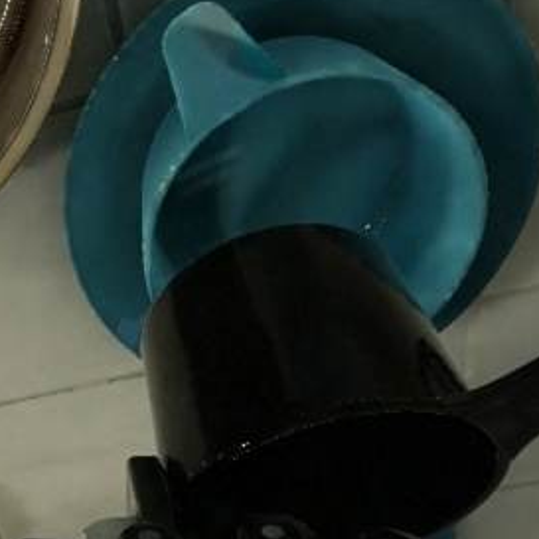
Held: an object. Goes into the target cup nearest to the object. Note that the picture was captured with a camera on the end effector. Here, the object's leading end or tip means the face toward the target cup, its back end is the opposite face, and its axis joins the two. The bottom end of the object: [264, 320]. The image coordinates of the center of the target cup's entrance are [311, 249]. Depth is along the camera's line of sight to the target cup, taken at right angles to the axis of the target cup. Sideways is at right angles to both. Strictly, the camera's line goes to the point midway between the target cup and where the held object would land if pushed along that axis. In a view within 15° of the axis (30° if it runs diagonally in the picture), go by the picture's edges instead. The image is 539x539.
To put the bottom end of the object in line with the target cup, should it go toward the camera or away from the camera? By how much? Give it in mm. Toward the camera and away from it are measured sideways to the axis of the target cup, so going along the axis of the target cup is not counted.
Toward, 4.9 mm
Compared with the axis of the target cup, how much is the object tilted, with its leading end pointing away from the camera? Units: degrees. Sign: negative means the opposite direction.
-14
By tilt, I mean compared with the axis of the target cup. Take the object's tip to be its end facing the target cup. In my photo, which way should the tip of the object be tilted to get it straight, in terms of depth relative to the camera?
Away from the camera
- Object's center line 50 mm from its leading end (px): [317, 470]
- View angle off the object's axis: 49 deg
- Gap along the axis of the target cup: 15.2 mm
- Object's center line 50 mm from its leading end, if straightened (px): [306, 440]
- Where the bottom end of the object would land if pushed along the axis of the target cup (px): [254, 292]
